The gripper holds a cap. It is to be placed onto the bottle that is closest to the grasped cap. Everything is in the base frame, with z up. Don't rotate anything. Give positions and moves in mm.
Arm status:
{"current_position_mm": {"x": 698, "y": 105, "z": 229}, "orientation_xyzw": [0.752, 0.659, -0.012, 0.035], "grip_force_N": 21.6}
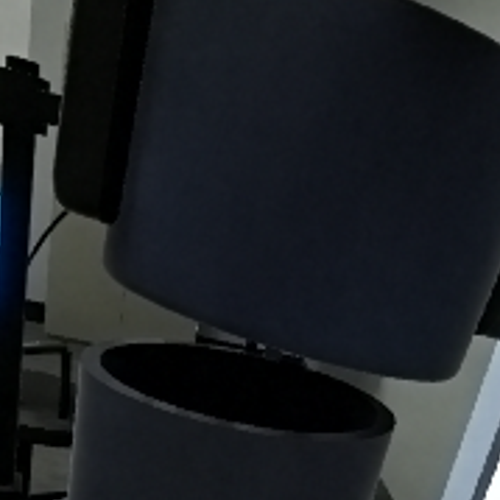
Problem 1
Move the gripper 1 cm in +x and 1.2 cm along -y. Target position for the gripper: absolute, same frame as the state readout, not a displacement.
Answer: {"x": 708, "y": 93, "z": 229}
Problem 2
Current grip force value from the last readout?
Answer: 21.6 N
